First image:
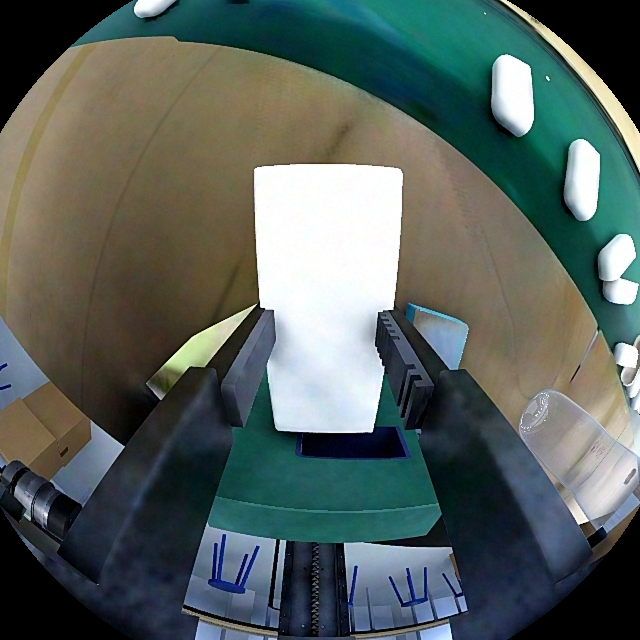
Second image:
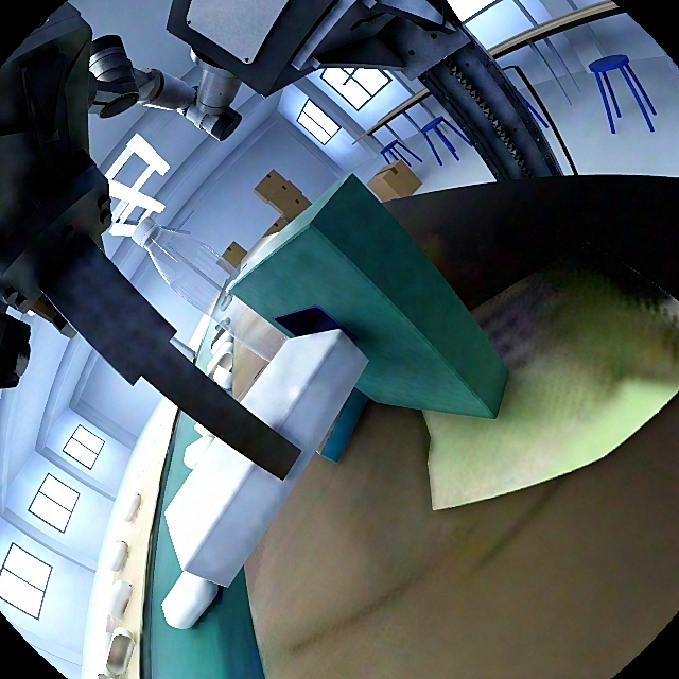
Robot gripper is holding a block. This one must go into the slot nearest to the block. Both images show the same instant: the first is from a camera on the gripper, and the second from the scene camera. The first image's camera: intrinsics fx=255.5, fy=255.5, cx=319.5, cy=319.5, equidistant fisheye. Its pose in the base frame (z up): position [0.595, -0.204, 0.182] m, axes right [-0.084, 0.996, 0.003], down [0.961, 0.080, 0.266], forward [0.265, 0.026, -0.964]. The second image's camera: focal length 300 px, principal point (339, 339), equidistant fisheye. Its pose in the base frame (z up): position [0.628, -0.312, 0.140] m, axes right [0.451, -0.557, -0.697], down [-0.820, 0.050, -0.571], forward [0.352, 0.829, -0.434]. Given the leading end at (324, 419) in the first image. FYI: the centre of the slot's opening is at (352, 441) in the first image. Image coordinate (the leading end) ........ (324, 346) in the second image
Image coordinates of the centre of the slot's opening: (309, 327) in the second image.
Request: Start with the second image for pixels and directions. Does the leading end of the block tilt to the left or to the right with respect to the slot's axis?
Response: Right
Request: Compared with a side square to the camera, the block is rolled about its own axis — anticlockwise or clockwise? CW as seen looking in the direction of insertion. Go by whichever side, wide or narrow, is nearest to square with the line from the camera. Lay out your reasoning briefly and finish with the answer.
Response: Across its leading end, its midline runs from (311, 332) to (338, 360)
Square to the camera, that would run from (307, 335) to (342, 358)
So it's rolled about 25° clockwise
So: Clockwise
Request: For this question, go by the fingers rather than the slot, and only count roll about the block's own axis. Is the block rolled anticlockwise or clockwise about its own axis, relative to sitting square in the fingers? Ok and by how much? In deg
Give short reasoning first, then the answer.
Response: Across its leading end, its midline runs from (311, 332) to (338, 360)
Square in the fingers, that would run from (311, 332) to (338, 360)
So it's rolled about 0°
So: 0 degrees
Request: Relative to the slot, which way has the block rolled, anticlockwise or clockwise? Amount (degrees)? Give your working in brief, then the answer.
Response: Across its leading end, its midline runs from (311, 332) to (338, 360)
Matched to the slot, that would run from (310, 332) to (338, 360)
So it's rolled about 1° clockwise
So: Clockwise, 1 degree
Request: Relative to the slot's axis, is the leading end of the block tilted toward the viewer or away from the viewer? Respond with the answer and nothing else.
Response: Away
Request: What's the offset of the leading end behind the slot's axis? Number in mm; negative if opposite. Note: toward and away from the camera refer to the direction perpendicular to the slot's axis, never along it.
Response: -10.9
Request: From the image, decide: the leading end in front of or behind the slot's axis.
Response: In front
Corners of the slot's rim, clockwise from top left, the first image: (303, 423), (395, 426), (406, 456), (300, 455)
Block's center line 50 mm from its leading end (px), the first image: (325, 323)
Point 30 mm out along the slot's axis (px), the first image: (363, 388)
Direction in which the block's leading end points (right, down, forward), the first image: [0.00, 0.92, 0.38]
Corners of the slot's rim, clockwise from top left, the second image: (273, 318), (317, 306), (354, 338), (304, 342)
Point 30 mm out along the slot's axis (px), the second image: (278, 379)
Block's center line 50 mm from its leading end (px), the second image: (262, 440)
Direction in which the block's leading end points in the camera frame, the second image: [0.49, -0.74, 0.47]
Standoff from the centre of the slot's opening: 8.2 mm
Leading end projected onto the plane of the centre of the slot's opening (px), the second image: (333, 332)
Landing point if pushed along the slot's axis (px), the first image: (322, 432)
